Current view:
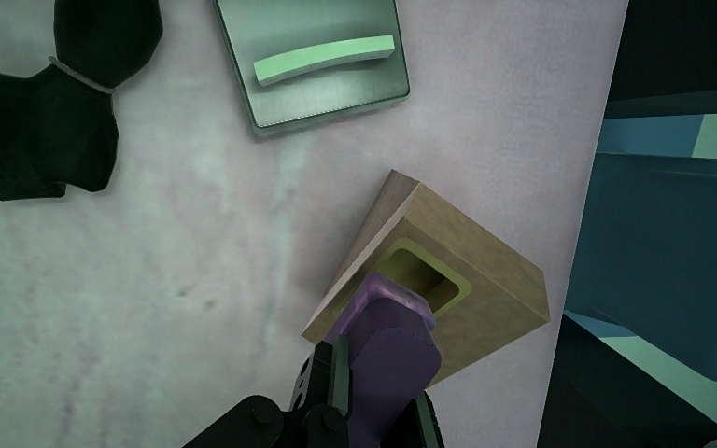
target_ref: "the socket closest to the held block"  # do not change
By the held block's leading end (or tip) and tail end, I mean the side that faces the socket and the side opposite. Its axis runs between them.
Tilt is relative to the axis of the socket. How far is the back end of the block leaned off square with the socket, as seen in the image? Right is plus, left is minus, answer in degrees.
17.0°
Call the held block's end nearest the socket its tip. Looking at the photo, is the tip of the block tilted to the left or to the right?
To the left.
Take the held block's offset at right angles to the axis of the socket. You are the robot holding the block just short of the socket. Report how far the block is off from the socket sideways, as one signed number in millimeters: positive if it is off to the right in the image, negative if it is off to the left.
-7.3 mm
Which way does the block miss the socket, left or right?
left
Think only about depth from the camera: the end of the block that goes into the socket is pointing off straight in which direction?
Away from the camera
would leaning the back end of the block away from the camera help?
yes
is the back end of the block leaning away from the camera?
no
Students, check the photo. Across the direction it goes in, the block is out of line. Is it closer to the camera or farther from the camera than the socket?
Farther
